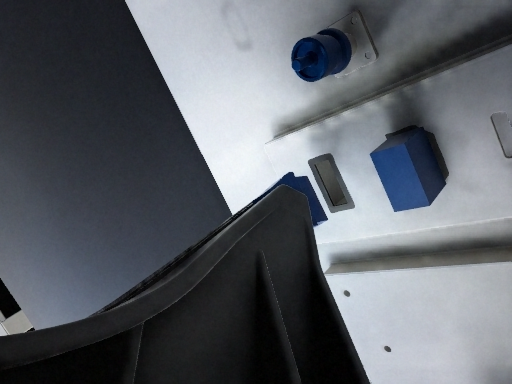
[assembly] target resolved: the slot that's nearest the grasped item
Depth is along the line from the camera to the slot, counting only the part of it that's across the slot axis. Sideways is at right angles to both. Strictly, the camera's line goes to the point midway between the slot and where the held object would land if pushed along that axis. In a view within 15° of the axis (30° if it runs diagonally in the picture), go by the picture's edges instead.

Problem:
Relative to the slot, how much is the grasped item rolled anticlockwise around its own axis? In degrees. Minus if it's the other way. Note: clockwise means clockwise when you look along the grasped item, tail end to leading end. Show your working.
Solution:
Across its leading end, its midline runs from (301, 179) to (321, 223)
Matched to the slot, that would run from (306, 177) to (316, 225)
So it's rolled about 16° anticlockwise
Answer: 16

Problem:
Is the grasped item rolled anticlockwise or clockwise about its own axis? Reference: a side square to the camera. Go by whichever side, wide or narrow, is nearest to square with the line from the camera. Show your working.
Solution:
Across its leading end, its midline runs from (301, 179) to (321, 223)
Square to the camera, that would run from (307, 177) to (315, 225)
So it's rolled about 19° anticlockwise
Answer: Anticlockwise

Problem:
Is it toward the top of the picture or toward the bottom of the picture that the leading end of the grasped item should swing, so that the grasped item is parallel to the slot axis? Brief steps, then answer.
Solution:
Leading end at (311, 201)
10 mm back along its center line: (295, 203)
If it were straight, that would be at (296, 213)
The difference has a component of 8.3 px toward the top of the picture
At about 2.79 px/mm, that's 8.3 / 2.79 = 3.0 mm
Its tail end leans asin(3.0 / 10) = 17° that way, so its leading end points toward the bottom of the picture
Answer: Up

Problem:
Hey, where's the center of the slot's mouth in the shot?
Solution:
(330, 183)

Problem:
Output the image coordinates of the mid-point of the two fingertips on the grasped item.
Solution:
(279, 196)

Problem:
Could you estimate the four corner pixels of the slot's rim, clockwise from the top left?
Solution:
(313, 164), (328, 159), (348, 203), (333, 206)

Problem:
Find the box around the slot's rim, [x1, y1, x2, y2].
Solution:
[313, 159, 348, 206]

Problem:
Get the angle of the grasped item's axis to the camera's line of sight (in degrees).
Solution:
36

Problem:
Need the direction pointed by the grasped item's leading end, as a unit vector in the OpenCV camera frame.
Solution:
[0.68, -0.08, 0.73]

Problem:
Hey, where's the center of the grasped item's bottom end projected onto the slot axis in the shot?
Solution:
(311, 199)

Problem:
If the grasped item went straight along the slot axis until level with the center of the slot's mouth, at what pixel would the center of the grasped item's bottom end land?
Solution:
(330, 185)
